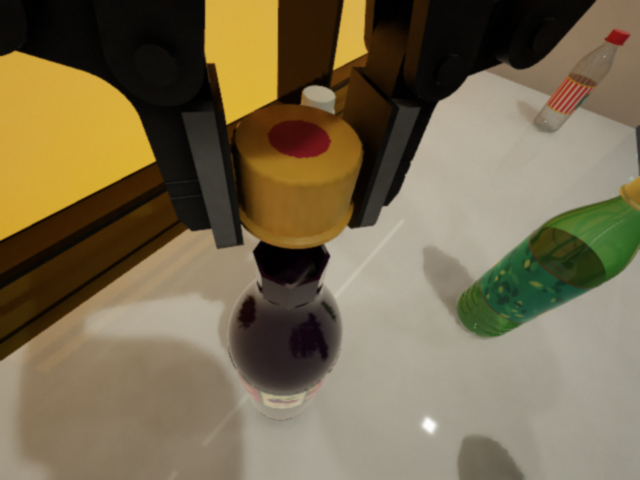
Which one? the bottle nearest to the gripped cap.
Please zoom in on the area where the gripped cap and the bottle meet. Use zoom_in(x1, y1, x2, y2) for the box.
zoom_in(200, 100, 420, 320)
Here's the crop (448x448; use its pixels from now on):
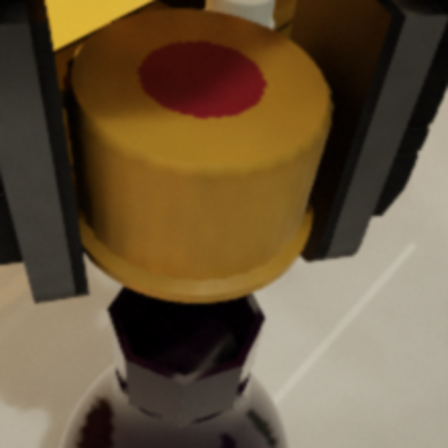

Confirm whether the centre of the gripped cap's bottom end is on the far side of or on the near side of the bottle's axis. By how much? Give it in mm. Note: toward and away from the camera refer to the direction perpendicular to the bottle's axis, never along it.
2 mm to the far side

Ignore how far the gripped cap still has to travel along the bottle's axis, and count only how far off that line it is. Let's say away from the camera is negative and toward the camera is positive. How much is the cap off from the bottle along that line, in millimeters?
-2 mm

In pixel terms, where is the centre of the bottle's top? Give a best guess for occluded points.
(187, 312)

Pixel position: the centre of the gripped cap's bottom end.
(192, 203)

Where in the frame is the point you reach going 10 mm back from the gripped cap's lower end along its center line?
(197, 147)

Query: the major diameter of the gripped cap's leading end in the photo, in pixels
243

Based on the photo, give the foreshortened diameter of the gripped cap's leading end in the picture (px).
175

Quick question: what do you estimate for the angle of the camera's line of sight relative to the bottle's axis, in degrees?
34

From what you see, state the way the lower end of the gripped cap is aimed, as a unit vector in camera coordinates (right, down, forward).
[-0.13, 0.59, 0.80]

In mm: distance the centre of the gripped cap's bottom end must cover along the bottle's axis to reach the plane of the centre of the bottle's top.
23 mm

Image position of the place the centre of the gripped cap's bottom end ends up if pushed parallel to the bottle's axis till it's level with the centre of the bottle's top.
(184, 300)
